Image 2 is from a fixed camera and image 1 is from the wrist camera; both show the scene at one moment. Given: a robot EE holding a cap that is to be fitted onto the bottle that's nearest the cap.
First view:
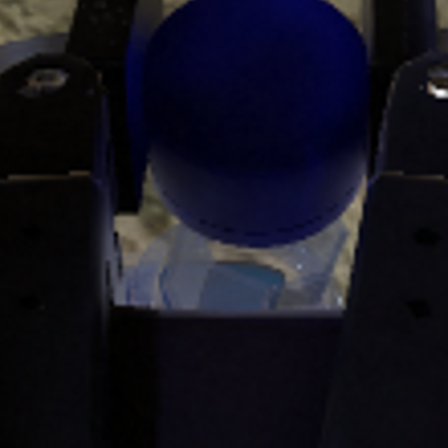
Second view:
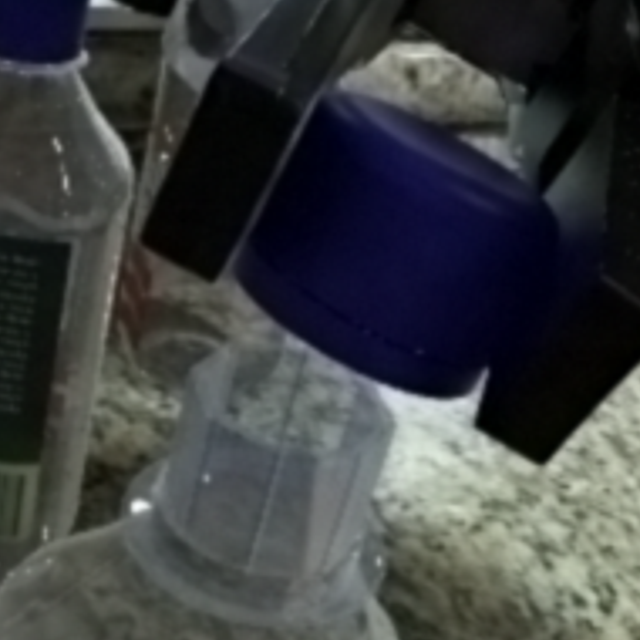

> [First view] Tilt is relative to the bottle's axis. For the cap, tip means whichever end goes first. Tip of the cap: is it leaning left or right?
Right.
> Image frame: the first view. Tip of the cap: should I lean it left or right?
Left.
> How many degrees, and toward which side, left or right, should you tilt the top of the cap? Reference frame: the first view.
10 degrees, right
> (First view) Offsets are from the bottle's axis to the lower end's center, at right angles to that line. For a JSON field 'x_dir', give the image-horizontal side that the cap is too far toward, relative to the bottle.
left
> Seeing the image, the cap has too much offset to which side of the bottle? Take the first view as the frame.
The left
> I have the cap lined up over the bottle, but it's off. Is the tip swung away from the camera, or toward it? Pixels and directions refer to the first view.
Away from the camera.
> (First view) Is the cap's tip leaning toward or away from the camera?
It's leaning away from the camera.
